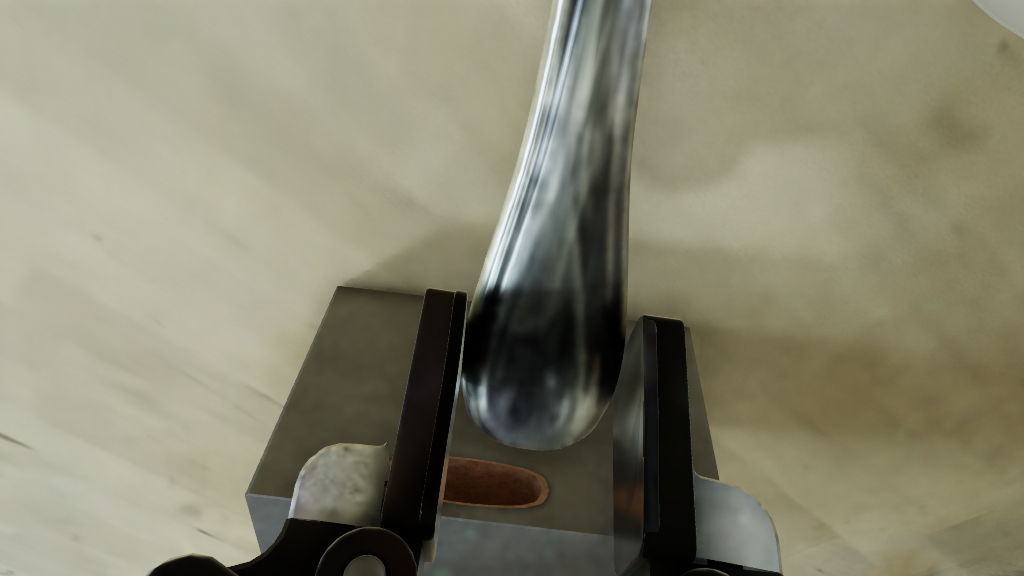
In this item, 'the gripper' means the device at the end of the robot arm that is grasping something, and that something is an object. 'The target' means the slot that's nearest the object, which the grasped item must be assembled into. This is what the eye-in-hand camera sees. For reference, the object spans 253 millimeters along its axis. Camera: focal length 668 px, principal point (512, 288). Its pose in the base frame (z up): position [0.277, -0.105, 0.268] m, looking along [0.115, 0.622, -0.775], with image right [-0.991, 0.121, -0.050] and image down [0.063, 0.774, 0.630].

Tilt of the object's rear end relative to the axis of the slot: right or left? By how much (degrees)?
Right, 1 degree
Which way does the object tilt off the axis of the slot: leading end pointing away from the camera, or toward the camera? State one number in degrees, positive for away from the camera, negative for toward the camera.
-7
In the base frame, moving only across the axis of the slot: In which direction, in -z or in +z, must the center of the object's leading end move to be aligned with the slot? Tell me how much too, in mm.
-z, 2.0 mm
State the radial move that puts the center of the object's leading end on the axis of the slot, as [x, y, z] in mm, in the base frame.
[10.9, -2.3, -2.0]
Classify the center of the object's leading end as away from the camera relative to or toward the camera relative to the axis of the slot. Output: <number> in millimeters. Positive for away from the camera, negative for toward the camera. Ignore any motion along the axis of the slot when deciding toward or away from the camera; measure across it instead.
-1.7
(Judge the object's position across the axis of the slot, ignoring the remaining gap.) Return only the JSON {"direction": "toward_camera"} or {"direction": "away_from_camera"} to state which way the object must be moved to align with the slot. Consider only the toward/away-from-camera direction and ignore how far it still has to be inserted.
{"direction": "away_from_camera"}
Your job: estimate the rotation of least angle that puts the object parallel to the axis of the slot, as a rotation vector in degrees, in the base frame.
[-7, 2, 1]
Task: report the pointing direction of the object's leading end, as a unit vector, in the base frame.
[0.23, 0.96, 0.13]
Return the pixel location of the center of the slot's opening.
(465, 480)
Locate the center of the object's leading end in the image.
(525, 444)
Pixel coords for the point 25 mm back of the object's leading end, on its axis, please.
(544, 341)
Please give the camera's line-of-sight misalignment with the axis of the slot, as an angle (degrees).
34 degrees
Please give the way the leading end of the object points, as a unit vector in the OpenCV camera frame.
[-0.12, 0.84, 0.53]
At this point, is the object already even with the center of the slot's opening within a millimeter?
No
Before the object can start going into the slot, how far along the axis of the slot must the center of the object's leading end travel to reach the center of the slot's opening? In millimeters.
16.6 mm
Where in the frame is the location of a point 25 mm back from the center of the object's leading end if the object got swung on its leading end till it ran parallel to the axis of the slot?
(541, 353)
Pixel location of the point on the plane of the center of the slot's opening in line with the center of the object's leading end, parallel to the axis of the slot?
(517, 494)
